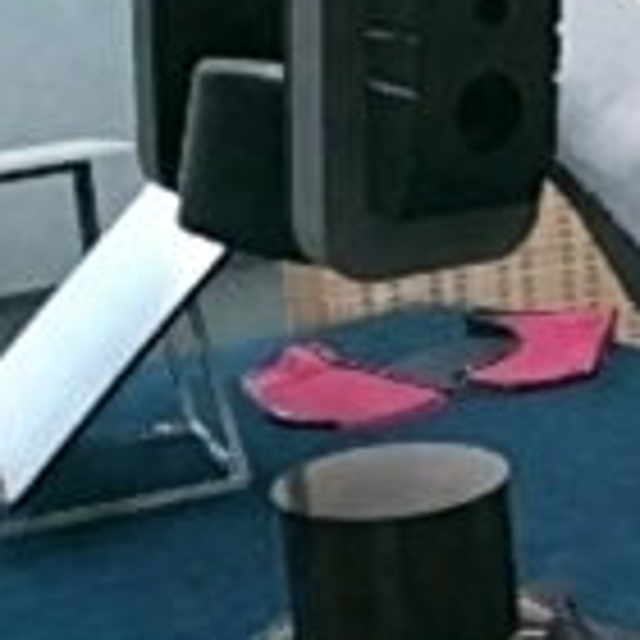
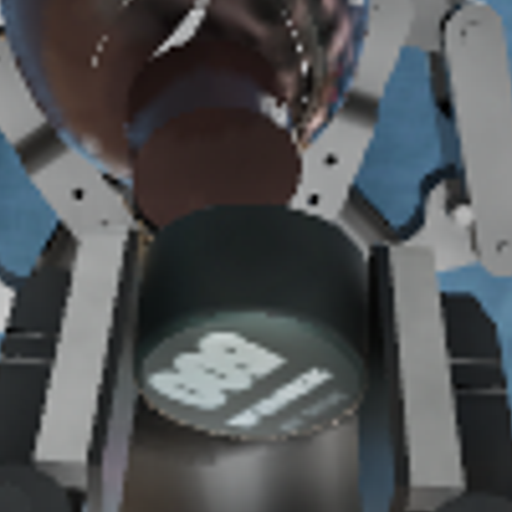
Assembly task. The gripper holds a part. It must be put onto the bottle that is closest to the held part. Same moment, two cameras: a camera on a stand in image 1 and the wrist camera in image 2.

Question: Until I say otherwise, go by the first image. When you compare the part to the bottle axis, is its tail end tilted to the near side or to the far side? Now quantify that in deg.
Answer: 2° to the near side
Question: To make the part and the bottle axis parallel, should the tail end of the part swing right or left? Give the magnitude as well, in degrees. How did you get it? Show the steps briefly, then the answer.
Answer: Leading end at (318, 240)
10 mm back along its center line: (333, 138)
If it were straight, that would be at (306, 137)
The difference has a component of 26.5 px right
At about 10.47 px/mm, that's 26.5 / 10.47 = 2.5 mm
Its tail end leans asin(2.5 / 10) = 14° that way, so its leading end points left
Answer: 14° left
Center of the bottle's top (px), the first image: (389, 477)
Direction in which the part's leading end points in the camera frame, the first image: [-0.17, 0.95, 0.27]
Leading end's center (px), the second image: (254, 273)
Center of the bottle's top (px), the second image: (217, 177)
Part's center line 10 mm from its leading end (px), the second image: (251, 341)
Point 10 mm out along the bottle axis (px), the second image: (225, 222)
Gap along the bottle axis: 24.7 mm
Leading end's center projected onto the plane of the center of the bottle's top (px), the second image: (231, 153)
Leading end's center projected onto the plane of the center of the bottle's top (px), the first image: (347, 483)
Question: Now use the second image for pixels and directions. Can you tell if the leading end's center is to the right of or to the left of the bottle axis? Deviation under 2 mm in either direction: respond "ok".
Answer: Right
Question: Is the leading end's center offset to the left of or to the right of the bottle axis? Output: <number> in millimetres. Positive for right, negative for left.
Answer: +2.5
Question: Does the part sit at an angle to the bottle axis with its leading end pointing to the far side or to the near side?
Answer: Near side
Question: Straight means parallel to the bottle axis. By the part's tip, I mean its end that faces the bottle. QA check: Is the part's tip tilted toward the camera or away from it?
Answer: The tip is tilted 10° toward the camera.
